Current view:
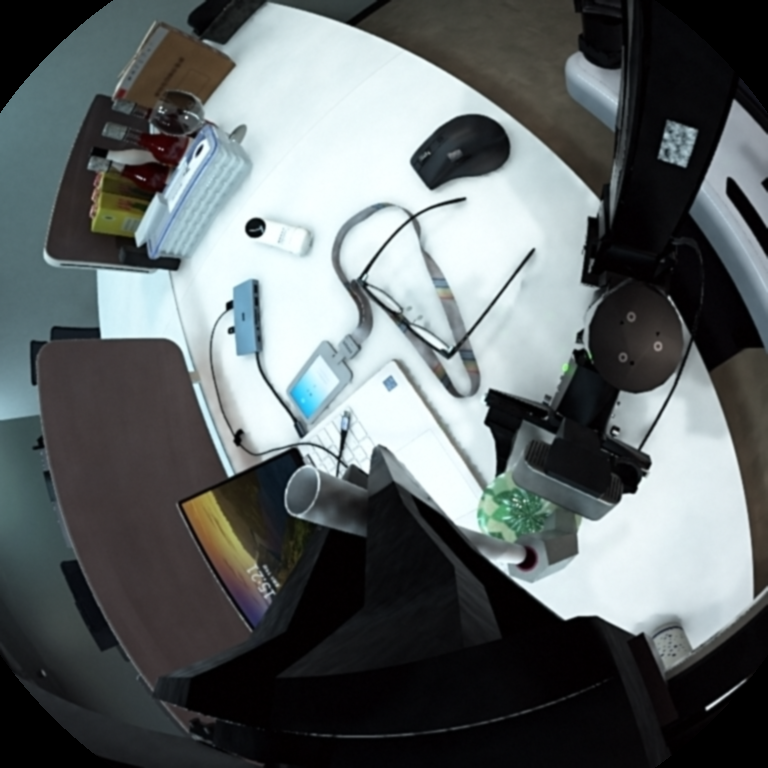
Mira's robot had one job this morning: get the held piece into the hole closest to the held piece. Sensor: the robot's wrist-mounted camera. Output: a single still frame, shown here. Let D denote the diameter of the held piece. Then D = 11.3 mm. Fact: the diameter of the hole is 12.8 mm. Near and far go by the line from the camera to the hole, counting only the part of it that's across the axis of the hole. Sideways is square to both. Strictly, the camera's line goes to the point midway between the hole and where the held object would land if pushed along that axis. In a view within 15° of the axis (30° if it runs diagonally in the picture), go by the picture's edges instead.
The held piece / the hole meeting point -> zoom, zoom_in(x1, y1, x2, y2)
zoom_in(460, 490, 570, 600)
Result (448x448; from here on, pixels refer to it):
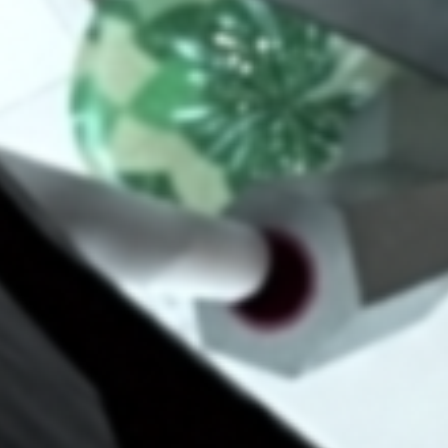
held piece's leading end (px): (232, 261)
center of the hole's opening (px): (269, 280)
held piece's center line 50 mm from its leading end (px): (111, 236)
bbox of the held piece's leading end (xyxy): [195, 224, 269, 299]
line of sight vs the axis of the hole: 27°
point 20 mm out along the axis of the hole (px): (202, 298)
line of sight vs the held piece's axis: 16°
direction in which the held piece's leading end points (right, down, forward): [0.61, 0.50, 0.62]
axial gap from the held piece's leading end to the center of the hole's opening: 4 mm
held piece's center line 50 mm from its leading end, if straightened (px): (26, 302)
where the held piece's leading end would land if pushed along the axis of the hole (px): (244, 258)
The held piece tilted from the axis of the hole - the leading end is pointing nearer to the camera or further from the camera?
further
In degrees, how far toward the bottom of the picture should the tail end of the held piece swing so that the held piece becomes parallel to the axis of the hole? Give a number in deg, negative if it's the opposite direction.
+6
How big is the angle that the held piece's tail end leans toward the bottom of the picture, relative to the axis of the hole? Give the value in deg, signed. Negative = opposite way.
-6
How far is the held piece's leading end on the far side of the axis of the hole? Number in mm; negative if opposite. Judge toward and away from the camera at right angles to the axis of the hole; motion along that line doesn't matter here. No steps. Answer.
+3
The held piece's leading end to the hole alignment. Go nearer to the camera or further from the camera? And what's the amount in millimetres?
nearer, 3 mm
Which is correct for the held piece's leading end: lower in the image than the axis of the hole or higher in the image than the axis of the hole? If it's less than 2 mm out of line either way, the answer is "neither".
higher
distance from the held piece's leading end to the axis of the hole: 5 mm
